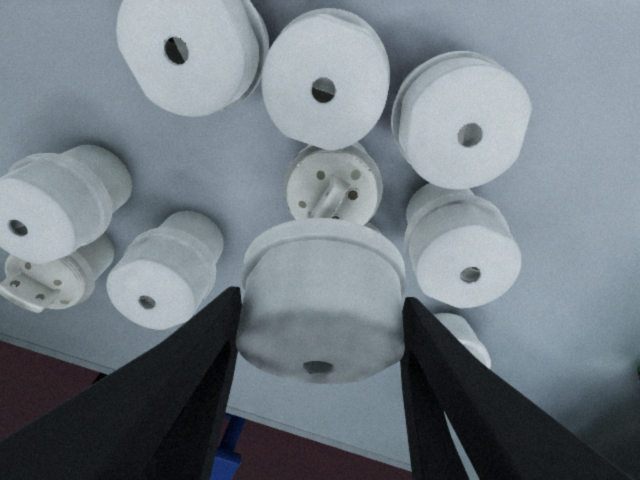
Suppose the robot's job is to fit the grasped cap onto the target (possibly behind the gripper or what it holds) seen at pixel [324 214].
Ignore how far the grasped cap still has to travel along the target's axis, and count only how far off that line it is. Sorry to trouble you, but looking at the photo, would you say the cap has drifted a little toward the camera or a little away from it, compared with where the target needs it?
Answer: toward
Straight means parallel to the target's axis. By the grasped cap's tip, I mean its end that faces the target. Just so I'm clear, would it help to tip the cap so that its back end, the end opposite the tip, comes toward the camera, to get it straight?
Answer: Yes
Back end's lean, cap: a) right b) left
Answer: a
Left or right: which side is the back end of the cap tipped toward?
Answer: Right
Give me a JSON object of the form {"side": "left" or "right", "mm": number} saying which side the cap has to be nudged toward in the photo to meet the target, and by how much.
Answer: {"side": "left", "mm": 2.4}
